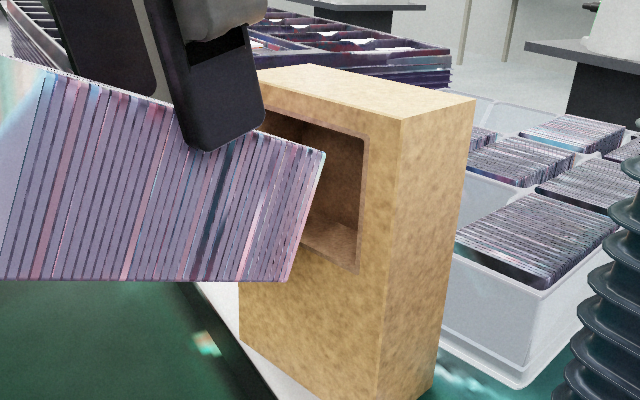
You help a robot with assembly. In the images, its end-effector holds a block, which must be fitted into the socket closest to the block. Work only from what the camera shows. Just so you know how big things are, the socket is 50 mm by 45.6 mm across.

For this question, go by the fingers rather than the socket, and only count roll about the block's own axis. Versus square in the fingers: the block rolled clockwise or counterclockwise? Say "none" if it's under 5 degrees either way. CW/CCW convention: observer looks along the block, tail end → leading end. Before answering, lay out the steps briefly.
Across its leading end, its midline runs from (240, 257) to (276, 136)
Square in the fingers, that would run from (240, 257) to (276, 136)
So it's rolled about 0°
Answer: none
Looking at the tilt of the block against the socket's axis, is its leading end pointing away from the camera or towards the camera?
away
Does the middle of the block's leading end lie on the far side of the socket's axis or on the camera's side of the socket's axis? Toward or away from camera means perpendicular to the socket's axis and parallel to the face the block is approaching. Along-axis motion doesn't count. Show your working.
Leading end at (258, 197), socket at (305, 185)
Gap along the axis ≈ 12.2 mm
Pushed straight in, it lands at (283, 188)
Its miss has a component of 21.2 px away from the camera
Scale that way ≈ 1.8 px/mm
Offset = 21.2 / 1.8 = 11.8 mm
Answer: far side
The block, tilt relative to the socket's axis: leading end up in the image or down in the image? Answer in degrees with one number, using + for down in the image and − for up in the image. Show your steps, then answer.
Leading end at (258, 197)
50 mm back along its center line: (130, 175)
If it were straight, that would be at (124, 241)
The difference has a component of 59.7 px up in the image
At about 3.52 px/mm, that's 59.7 / 3.52 = 17.0 mm
Its tail end leans asin(17.0 / 50) = 20° that way, so its leading end points down in the image
Answer: 20
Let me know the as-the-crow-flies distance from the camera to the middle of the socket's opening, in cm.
19.3 cm
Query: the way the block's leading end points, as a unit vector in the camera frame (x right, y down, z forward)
[0.63, 0.12, 0.77]
